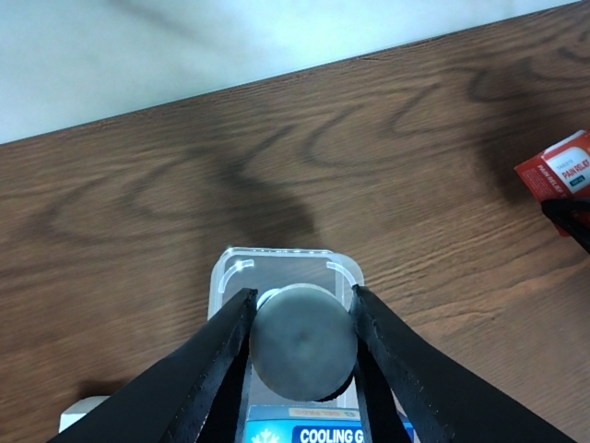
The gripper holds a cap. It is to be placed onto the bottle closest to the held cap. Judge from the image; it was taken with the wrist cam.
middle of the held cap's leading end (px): x=303, y=331
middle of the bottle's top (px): x=321, y=363
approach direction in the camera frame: [-0.11, 0.18, 0.98]
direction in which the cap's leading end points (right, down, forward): [0.03, 0.15, 0.99]
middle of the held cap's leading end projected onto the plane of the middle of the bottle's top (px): x=300, y=327
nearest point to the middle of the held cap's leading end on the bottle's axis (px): x=325, y=370
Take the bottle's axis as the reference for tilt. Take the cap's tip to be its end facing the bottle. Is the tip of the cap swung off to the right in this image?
Yes.
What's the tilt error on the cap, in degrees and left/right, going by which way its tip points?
8° right
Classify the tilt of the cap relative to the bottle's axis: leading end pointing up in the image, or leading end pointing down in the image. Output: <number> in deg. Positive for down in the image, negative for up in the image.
-2
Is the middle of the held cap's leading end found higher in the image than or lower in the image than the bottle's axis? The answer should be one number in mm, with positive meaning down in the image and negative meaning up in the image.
-11.9
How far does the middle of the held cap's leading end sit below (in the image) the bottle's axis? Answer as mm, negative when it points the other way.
-11.9
